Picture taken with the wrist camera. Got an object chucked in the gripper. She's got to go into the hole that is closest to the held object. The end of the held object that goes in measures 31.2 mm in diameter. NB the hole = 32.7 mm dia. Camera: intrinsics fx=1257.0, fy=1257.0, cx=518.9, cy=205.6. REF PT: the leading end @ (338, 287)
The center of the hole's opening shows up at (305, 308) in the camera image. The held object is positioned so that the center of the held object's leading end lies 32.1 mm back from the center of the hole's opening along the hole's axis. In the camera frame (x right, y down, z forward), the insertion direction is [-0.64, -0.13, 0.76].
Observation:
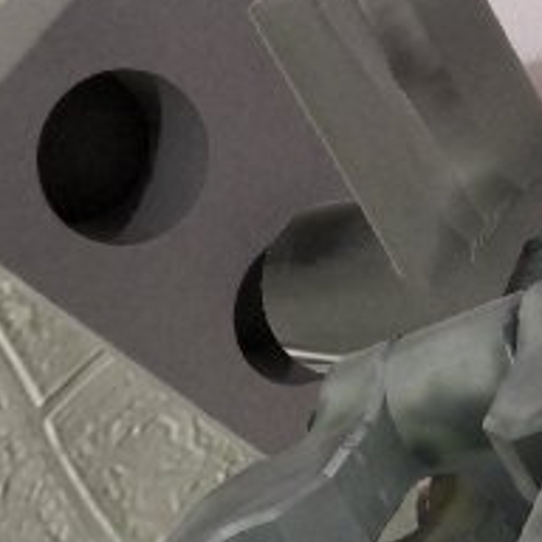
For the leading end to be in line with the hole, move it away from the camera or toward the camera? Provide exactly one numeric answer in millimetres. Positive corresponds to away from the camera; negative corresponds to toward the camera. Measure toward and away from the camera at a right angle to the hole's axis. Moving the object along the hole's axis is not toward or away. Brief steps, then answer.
Leading end at (338, 287), hole at (305, 308)
Gap along the axis ≈ 32.1 mm
Pushed straight in, it lands at (253, 258)
Its miss has a component of 66.3 px toward the camera
Scale that way ≈ 4.25 px/mm
Offset = 66.3 / 4.25 = 15.6 mm
Answer: 15.6
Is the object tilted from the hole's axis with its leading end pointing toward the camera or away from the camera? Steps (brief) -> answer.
Leading end at (338, 287)
30 mm back along its center line: (433, 283)
If it were straight, that would be at (436, 320)
The difference has a component of 12.9 px toward the camera
At about 4.86 px/mm, that's 12.9 / 4.86 = 2.7 mm
Its back end leans asin(2.7 / 30) = 5° that way, so its leading end points away from the camera
Answer: away
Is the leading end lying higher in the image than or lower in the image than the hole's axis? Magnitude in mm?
higher, 6.0 mm
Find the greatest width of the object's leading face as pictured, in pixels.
173 px
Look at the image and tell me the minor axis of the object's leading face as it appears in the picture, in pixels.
150 px
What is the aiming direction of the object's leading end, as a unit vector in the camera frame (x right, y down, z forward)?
[-0.62, 0.07, 0.78]
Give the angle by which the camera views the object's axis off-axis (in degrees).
31°
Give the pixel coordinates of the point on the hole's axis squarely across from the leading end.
(392, 341)
